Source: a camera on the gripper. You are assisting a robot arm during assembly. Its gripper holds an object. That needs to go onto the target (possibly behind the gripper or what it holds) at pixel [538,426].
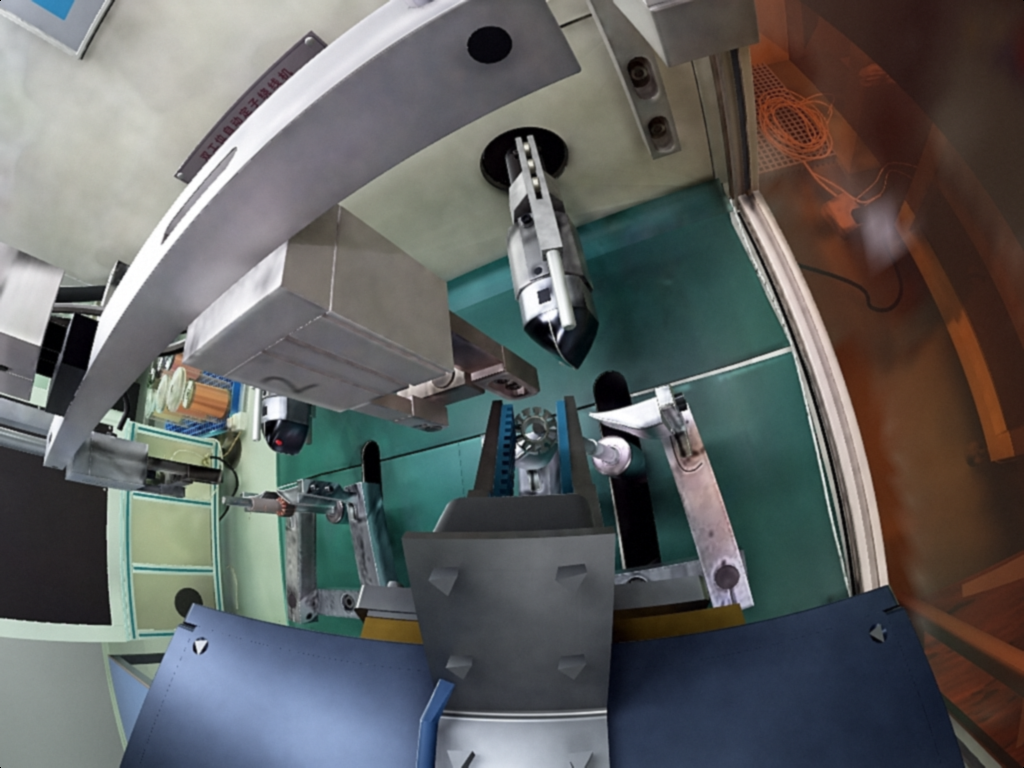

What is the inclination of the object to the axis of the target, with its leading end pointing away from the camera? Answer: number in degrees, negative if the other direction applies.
21
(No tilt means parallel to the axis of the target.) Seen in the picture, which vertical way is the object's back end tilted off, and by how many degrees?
Up, 7°
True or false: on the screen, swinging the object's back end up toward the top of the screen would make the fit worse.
True
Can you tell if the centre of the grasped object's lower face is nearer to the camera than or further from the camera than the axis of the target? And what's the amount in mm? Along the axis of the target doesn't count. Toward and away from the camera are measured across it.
Nearer, 2.2 mm
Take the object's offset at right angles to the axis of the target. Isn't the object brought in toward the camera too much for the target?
Yes
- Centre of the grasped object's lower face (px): [535, 433]
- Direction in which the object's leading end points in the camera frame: [0.08, 0.25, 0.96]
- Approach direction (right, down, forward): [0.46, 0.25, 0.85]
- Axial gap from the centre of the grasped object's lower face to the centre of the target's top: 5.0 mm
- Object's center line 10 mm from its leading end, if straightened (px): [525, 429]
